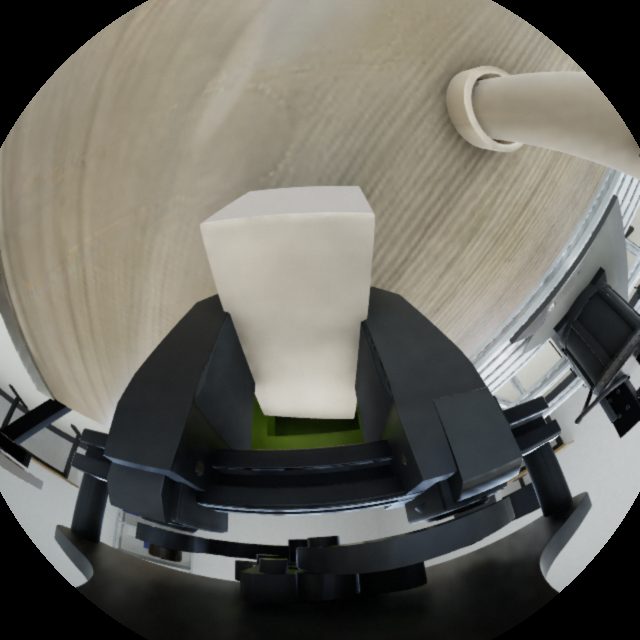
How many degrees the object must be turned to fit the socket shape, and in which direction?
8° counterclockwise

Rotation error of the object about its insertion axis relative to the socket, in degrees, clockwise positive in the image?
+8

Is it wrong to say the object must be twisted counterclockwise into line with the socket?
No

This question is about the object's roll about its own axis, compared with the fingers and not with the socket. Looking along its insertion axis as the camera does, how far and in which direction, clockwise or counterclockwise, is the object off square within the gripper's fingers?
It's 7° clockwise off square in the fingers.

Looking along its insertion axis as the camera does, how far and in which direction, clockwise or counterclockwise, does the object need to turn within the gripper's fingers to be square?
It needs to turn 7° counterclockwise in the fingers.

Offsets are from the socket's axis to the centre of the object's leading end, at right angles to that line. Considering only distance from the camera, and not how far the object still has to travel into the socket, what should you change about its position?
Move it closer to the camera

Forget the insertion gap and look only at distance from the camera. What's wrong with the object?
Too far from the camera.
